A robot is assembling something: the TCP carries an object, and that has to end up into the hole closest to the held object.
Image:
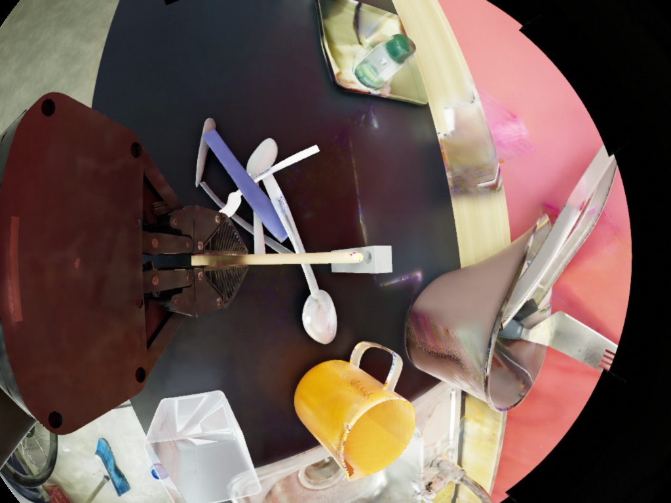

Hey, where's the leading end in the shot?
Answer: (362, 257)
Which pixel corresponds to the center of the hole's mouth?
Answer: (367, 257)
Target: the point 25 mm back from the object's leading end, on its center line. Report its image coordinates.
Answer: (335, 257)
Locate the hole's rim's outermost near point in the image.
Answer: (371, 257)
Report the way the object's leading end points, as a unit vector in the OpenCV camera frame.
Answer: [0.91, -0.01, 0.41]
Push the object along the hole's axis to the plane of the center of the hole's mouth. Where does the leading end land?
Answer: (362, 257)
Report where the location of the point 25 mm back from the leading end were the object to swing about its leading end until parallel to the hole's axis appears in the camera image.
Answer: (336, 257)
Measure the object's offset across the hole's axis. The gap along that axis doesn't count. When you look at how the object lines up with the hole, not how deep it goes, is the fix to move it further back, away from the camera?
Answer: No
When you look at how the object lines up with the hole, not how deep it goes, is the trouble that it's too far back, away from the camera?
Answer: Yes
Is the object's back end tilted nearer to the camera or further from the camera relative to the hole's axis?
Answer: further
